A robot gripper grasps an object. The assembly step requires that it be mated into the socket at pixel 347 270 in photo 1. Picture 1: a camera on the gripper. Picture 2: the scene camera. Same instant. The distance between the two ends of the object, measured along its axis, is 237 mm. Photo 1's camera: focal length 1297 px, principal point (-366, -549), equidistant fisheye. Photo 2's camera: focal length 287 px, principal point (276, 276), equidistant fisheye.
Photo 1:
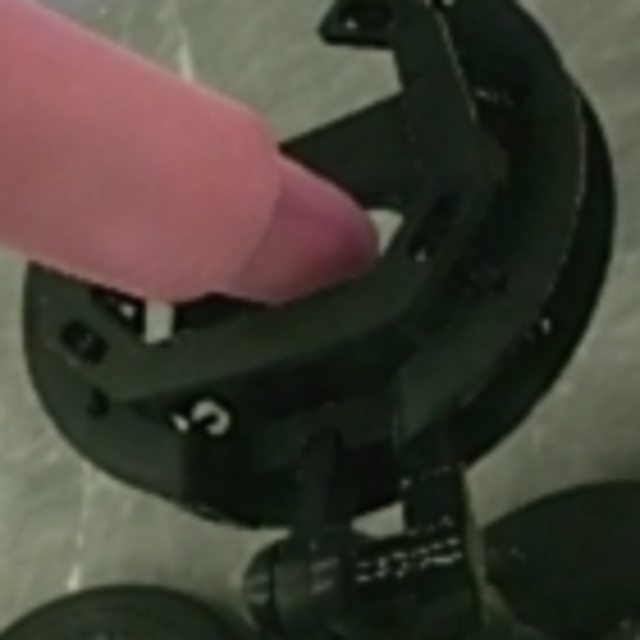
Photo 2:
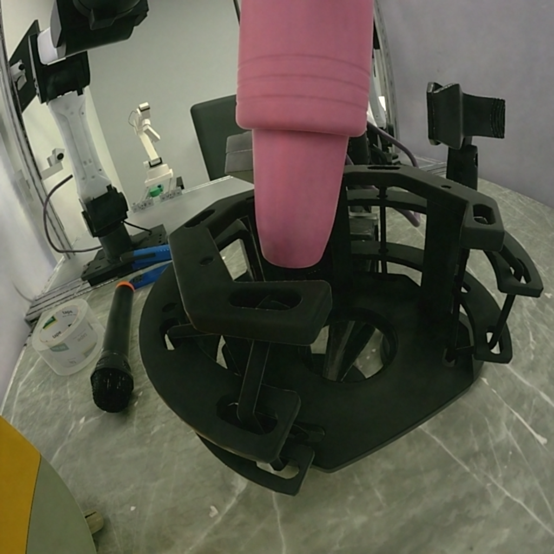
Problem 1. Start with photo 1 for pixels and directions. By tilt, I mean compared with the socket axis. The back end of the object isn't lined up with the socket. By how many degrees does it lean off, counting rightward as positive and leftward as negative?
-14°

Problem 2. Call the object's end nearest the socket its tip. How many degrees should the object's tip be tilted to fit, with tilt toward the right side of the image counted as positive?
-14°

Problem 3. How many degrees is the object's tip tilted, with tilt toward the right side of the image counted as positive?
14°

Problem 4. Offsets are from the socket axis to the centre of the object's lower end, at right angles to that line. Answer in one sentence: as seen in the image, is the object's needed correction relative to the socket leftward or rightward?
Its needed correction is leftward.

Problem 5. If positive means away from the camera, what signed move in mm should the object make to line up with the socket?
+16 mm

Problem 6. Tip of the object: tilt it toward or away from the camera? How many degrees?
Away, 7°
